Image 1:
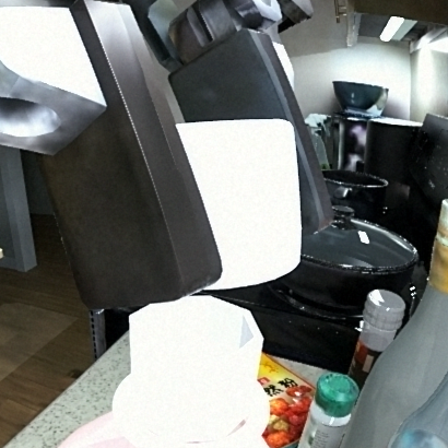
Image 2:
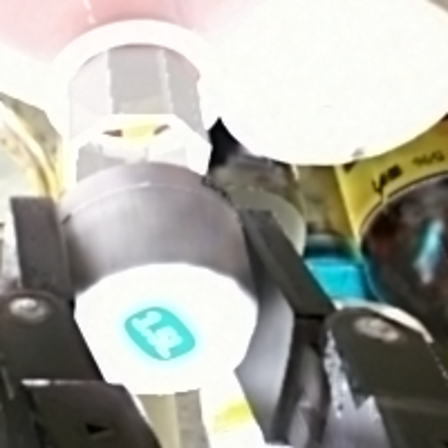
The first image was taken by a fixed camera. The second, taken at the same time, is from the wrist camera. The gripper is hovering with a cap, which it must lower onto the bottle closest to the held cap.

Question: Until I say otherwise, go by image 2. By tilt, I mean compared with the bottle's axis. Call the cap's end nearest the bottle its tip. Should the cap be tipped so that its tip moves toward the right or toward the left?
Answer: Its tip should move toward the right.
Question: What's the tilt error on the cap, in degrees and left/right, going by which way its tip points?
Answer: 3° left
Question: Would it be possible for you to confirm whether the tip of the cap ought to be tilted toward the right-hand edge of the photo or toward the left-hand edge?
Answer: It ought to be tilted toward the right-hand edge.
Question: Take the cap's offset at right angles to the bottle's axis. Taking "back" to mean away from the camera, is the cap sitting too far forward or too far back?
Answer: too far back
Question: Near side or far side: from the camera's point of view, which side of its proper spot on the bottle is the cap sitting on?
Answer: Far side
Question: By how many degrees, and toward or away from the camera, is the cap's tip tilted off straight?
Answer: 5 degrees, away from the camera.
